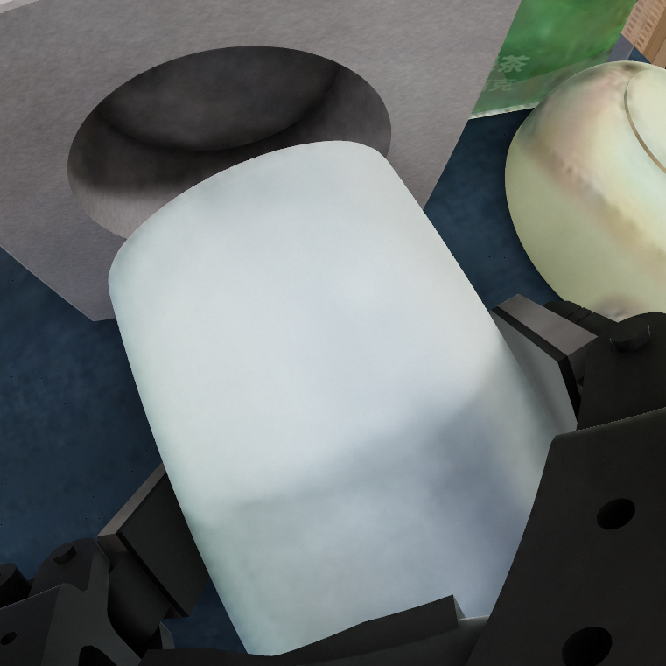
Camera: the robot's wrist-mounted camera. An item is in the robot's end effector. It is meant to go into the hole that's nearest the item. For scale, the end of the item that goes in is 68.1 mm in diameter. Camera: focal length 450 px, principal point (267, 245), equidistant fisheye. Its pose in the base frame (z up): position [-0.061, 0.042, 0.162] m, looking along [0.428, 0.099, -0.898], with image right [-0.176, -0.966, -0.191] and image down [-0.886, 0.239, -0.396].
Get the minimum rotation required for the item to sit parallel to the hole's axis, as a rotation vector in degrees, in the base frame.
[0, 11, -13]
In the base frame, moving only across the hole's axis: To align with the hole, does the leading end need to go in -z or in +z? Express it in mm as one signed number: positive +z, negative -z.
5.2
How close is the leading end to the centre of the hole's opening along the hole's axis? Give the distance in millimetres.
9.6 mm
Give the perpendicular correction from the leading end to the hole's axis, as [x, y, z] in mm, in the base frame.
[0.0, 0.3, 5.2]
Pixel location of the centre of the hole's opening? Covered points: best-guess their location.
(233, 176)
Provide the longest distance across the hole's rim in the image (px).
327
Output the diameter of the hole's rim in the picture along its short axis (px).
199
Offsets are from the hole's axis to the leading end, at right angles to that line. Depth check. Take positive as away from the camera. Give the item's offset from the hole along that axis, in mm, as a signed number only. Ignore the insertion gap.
+5.1
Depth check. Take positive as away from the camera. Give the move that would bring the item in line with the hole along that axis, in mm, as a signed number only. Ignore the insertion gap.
-5.1
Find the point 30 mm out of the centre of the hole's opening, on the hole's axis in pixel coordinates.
(257, 310)
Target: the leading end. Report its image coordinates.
(247, 225)
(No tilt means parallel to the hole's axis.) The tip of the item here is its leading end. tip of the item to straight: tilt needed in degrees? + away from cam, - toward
+9°
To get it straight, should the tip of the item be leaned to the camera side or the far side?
Lean it 9° to the far side.
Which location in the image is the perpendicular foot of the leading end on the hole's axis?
(240, 214)
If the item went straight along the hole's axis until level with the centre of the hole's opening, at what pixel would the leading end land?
(240, 187)
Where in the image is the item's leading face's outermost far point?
(249, 263)
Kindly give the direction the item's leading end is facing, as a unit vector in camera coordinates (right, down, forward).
[-0.42, -0.87, 0.27]
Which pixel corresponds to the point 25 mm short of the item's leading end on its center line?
(299, 333)
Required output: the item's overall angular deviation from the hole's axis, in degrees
17
